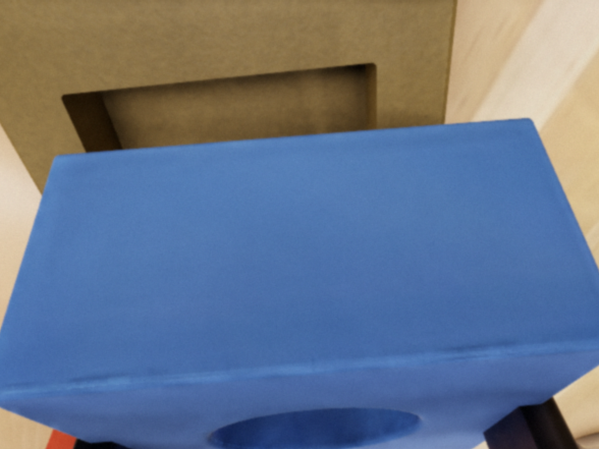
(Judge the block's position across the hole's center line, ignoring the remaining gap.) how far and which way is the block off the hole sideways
15.6 mm right
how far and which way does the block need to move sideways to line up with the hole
15.6 mm left
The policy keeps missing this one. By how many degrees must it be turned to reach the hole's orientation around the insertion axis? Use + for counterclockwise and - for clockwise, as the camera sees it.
1.7°
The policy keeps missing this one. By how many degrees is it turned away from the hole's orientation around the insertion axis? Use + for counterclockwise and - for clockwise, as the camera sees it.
-1.7°
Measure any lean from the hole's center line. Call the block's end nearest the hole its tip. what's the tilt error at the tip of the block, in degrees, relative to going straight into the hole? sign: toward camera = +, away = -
+16.6°
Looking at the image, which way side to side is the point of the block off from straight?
Left
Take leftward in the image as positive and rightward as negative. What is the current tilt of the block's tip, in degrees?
2.6°
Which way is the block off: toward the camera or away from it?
Toward the camera, 11.9 mm.
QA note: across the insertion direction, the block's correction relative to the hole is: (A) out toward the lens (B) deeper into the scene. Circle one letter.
B
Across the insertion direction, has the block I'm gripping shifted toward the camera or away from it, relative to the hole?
It has shifted toward the camera.
